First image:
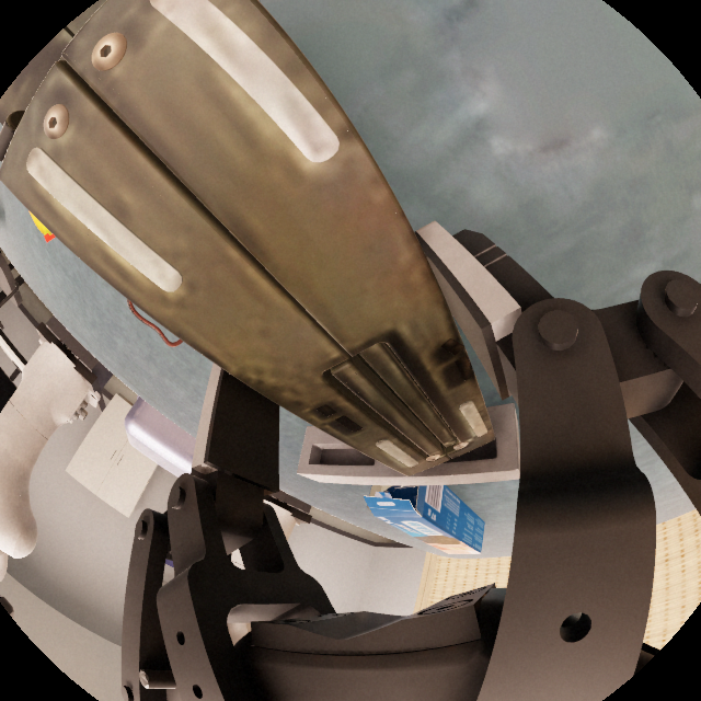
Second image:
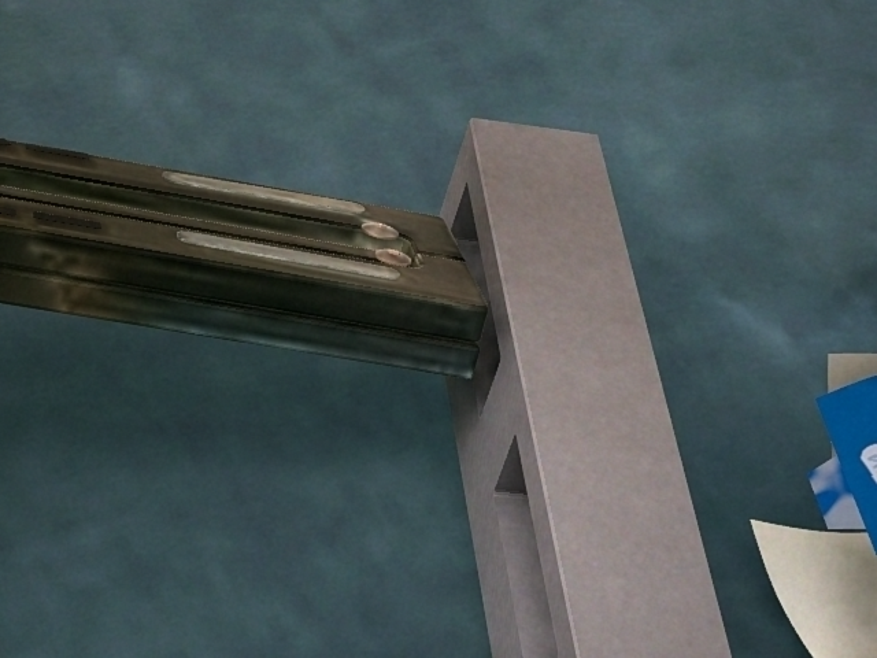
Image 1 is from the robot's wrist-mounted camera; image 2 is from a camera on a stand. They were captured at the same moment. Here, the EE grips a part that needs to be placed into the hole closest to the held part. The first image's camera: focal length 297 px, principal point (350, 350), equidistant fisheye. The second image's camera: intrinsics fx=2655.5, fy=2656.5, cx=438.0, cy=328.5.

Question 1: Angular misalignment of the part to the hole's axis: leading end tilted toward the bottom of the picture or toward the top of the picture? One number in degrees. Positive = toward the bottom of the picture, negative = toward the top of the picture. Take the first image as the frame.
-2.2
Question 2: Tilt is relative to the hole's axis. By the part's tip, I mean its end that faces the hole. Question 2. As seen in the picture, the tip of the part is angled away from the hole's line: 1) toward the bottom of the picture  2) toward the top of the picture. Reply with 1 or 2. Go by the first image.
2
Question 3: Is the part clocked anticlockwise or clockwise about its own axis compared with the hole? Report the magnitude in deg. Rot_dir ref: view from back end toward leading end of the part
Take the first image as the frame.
anticlockwise, 20.0°
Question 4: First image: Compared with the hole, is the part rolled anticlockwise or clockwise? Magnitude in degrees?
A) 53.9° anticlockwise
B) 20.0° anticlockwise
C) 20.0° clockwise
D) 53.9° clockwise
B
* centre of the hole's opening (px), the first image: (449, 449)
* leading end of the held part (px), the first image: (447, 447)
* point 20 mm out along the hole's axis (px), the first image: (439, 439)
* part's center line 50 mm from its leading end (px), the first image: (420, 419)
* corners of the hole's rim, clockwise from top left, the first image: (406, 439), (495, 430), (497, 458), (404, 465)
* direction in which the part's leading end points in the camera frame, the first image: [0.50, 0.52, 0.69]
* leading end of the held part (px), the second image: (458, 295)
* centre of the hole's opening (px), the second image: (473, 296)
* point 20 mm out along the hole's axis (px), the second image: (379, 285)
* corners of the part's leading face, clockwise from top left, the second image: (445, 216), (492, 309), (473, 381), (428, 283)
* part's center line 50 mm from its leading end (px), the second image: (223, 255)
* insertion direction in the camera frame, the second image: [0.96, 0.11, 0.25]
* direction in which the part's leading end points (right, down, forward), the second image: [0.96, 0.16, 0.23]
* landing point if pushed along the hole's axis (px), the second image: (473, 297)
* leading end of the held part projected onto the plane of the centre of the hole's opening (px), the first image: (448, 449)
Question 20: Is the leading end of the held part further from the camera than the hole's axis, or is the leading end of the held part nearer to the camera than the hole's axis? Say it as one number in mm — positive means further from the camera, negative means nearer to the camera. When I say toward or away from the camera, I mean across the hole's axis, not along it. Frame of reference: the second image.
-0.3
